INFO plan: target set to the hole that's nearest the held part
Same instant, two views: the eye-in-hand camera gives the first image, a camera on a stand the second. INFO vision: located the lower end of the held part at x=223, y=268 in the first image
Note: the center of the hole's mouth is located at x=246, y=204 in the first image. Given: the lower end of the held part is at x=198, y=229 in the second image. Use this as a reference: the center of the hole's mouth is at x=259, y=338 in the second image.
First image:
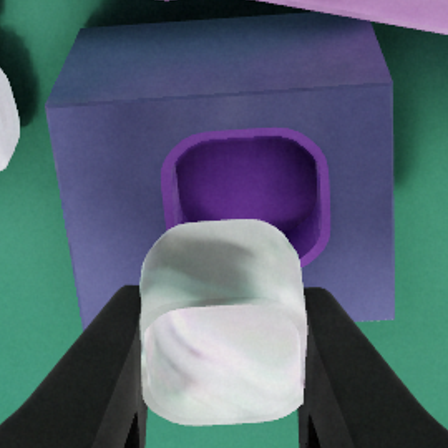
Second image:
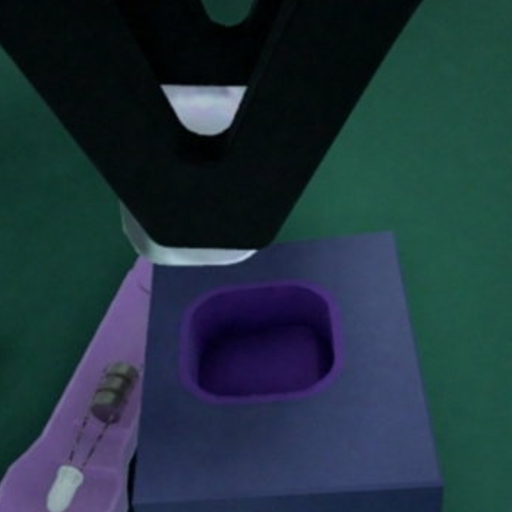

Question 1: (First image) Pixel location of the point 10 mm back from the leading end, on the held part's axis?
x=223, y=323

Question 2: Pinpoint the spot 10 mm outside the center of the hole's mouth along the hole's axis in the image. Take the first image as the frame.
x=246, y=238

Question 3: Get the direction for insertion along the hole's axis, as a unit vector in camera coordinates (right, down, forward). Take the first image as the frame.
[0.01, -0.40, 0.92]

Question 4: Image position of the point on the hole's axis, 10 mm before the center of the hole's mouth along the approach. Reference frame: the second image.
x=252, y=293

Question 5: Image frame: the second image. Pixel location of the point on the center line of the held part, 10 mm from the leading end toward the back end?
x=195, y=169

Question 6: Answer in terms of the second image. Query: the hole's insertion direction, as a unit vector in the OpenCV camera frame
[0.18, 0.67, 0.72]

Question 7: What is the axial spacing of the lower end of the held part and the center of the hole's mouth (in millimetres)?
25.8

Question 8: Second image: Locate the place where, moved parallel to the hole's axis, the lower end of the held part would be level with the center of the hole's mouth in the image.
x=223, y=353

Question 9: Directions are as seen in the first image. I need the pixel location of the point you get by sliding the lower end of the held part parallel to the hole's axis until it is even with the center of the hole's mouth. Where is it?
x=226, y=172

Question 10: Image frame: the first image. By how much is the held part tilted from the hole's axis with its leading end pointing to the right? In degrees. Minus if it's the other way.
-0.9

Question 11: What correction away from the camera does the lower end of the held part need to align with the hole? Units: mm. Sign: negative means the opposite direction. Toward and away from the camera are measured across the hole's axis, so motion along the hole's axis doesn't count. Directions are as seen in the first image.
5.5

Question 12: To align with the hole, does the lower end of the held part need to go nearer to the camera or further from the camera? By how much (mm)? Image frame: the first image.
5.5 mm further

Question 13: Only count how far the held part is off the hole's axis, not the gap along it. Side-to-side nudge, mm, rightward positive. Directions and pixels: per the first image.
3.1 mm

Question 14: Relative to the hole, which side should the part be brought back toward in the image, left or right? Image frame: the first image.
Right

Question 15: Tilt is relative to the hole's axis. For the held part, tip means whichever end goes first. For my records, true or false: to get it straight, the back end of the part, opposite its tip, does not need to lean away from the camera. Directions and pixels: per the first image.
True

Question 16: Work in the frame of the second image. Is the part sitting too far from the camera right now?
No
